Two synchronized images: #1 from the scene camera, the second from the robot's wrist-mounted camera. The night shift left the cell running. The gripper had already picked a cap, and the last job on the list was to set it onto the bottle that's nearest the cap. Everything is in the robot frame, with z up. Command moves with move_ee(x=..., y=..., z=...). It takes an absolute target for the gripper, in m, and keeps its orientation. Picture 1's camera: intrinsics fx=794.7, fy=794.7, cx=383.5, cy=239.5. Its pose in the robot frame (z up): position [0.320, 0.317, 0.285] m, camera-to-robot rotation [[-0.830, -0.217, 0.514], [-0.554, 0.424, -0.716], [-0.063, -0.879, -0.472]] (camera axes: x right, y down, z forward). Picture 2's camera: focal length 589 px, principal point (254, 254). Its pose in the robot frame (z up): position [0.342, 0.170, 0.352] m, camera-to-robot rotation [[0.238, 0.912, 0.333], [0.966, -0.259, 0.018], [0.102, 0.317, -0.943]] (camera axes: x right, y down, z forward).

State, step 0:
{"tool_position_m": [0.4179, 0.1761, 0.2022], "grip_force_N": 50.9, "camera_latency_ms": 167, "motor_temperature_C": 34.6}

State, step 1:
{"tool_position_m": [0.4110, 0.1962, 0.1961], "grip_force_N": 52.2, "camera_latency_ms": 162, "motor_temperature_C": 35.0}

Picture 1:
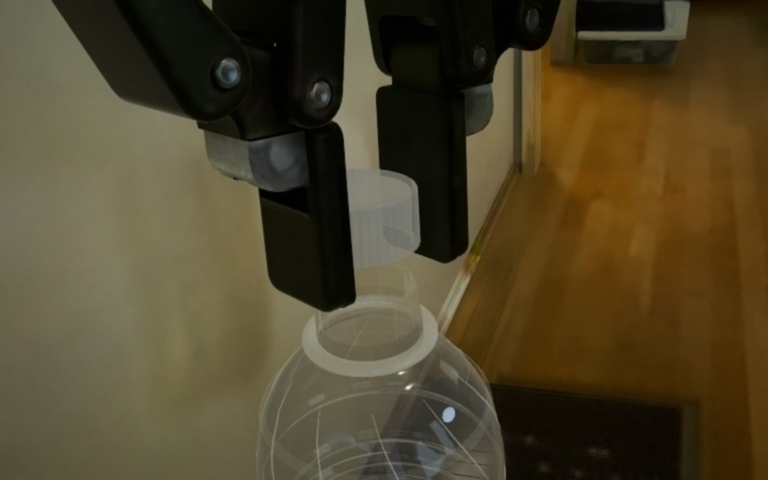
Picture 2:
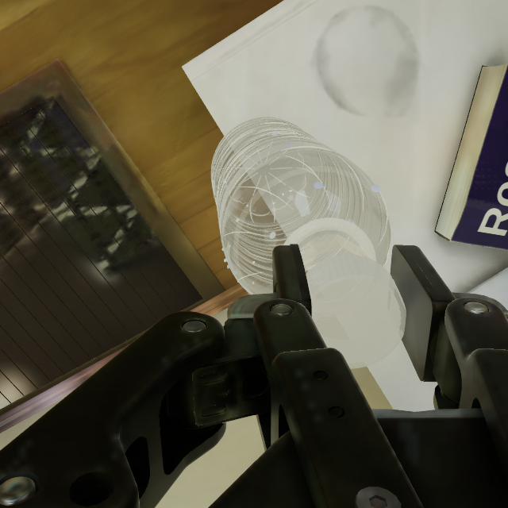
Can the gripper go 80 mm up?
move_ee(x=0.4110, y=0.1962, z=0.2761)
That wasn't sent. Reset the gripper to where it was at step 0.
move_ee(x=0.4179, y=0.1761, z=0.2022)
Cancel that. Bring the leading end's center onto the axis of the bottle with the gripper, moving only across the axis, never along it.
move_ee(x=0.4088, y=0.1963, z=0.1961)
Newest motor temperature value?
35.0 C
